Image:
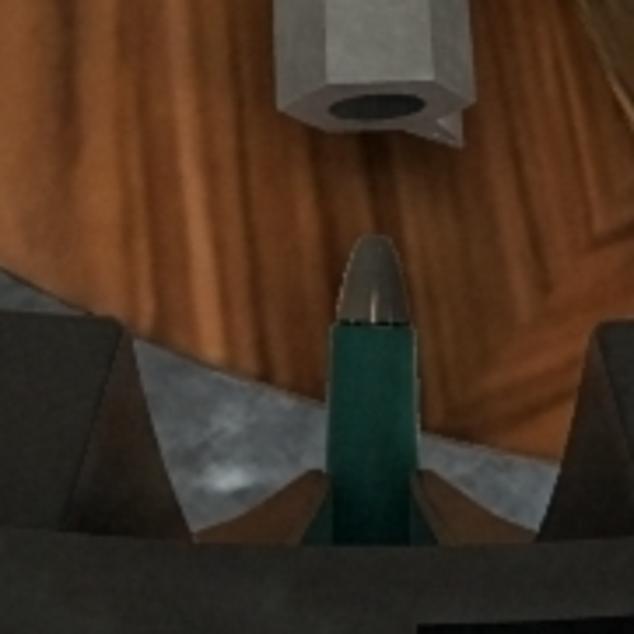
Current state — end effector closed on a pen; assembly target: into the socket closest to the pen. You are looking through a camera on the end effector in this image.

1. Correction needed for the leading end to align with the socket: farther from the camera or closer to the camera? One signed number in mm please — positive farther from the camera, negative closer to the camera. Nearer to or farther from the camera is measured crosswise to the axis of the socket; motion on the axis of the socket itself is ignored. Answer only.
-1.9

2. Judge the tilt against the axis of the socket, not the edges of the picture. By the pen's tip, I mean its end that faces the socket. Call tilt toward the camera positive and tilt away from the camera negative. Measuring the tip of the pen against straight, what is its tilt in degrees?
+9°

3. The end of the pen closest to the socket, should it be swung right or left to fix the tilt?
It should be swung left.

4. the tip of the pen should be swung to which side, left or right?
left
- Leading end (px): (374, 236)
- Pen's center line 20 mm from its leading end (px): (372, 403)
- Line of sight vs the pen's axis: 87°
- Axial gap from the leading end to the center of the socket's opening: 15.4 mm
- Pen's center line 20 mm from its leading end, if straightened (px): (384, 403)
